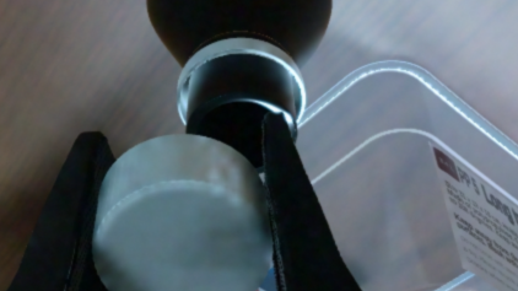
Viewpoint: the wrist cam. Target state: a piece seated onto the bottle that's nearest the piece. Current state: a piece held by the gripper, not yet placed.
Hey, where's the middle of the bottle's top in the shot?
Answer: [241, 137]
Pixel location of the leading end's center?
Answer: [182, 206]
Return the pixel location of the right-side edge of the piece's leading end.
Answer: [266, 206]
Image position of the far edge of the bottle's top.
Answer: [238, 178]
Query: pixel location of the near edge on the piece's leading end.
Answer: [181, 133]
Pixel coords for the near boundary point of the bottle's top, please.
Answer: [243, 91]
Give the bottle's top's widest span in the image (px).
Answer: 113
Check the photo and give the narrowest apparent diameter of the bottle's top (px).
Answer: 85
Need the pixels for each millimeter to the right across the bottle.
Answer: 4.6
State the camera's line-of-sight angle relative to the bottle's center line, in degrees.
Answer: 40
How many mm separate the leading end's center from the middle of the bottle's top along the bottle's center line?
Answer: 29.1 mm
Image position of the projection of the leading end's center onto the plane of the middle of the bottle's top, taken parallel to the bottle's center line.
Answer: [189, 107]
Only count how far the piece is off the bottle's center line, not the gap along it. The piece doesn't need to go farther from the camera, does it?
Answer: Yes, it does.
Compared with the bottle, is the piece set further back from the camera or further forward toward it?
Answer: Further forward
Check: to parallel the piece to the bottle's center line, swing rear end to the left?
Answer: yes
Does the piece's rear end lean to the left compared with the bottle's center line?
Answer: no
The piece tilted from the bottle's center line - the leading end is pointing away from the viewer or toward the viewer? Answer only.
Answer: away
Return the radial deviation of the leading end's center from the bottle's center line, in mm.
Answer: 13.8
